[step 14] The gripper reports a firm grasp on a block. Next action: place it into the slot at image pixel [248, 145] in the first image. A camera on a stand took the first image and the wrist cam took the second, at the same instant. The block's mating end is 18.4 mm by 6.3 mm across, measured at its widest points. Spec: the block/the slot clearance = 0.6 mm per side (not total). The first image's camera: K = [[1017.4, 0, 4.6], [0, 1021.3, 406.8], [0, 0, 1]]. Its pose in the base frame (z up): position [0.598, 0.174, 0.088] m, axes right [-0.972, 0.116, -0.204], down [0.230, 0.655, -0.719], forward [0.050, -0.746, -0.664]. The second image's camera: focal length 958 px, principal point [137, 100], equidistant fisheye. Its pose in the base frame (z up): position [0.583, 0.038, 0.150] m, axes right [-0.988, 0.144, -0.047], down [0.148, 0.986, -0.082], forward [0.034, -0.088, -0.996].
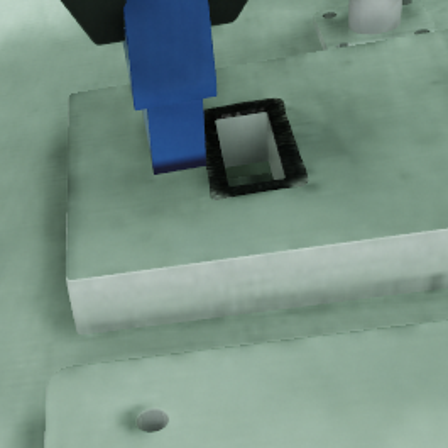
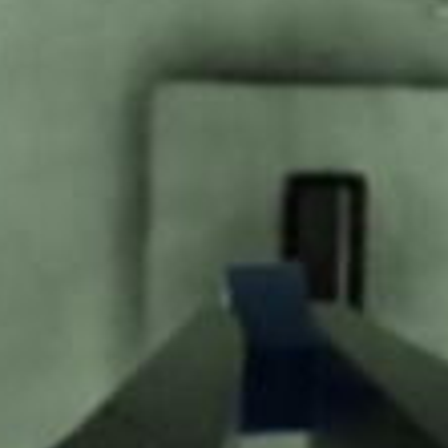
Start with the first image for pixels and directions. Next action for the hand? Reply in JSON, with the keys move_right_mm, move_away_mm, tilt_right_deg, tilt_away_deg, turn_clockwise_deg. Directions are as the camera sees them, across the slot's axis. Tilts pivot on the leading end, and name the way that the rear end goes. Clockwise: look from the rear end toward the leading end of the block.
{"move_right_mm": 9.7, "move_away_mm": 9.1, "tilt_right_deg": -1, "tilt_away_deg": 6, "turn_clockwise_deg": 3}
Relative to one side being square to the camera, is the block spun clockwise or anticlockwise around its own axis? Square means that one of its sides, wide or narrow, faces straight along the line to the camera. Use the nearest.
anticlockwise
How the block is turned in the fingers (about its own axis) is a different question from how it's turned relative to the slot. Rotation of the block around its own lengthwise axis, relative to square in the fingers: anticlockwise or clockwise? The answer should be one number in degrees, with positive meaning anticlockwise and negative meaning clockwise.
1.0
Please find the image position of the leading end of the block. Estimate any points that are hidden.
[170, 126]
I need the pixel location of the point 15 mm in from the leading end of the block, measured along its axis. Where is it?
[161, 15]
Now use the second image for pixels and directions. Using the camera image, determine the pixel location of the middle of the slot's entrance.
[323, 257]
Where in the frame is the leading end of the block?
[254, 325]
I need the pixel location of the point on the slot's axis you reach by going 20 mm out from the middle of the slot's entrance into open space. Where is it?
[347, 270]
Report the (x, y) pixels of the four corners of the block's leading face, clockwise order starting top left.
[230, 258], [278, 257], [278, 390], [231, 392]
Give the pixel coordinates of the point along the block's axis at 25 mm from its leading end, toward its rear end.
[274, 385]
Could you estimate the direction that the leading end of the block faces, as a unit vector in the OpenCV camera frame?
[0.03, -0.03, 1.00]
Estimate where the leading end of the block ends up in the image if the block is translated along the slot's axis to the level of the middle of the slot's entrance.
[249, 316]
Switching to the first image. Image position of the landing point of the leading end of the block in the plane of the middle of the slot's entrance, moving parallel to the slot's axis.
[177, 190]
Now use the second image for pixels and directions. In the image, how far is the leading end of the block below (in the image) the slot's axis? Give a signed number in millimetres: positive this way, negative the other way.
8
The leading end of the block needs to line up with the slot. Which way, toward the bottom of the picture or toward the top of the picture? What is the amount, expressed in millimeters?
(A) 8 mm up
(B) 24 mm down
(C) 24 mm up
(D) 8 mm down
A
